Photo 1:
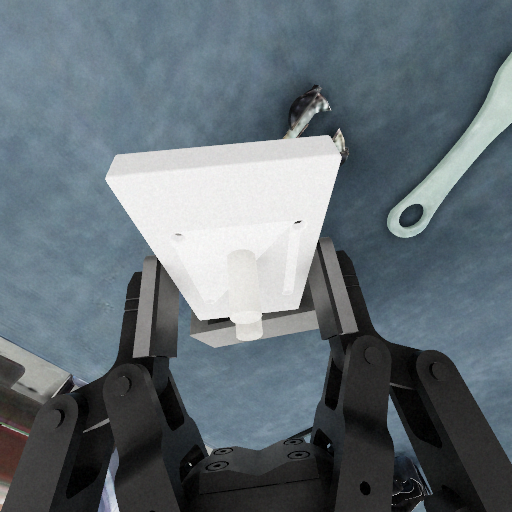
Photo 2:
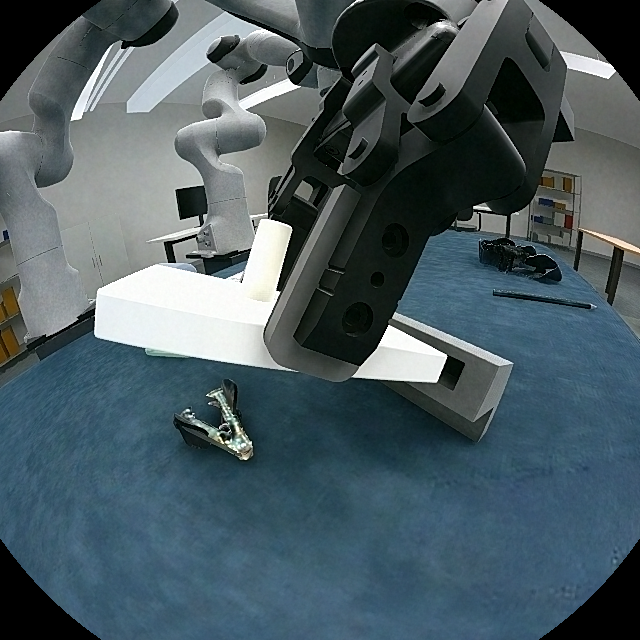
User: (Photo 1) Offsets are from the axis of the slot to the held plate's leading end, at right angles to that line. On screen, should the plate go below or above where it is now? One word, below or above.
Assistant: above
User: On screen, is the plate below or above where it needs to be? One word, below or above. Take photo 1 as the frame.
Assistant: below
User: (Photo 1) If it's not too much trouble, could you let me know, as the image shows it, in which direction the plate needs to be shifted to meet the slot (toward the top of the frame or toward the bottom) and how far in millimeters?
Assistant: Toward the top of the frame, 2.8 mm
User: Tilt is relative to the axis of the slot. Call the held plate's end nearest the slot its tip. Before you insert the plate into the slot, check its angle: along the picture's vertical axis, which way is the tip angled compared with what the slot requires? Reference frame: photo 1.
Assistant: Down
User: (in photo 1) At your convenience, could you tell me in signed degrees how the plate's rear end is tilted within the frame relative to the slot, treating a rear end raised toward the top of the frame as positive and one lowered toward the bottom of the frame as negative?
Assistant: +2°
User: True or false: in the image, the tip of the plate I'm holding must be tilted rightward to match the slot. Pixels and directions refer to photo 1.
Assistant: True
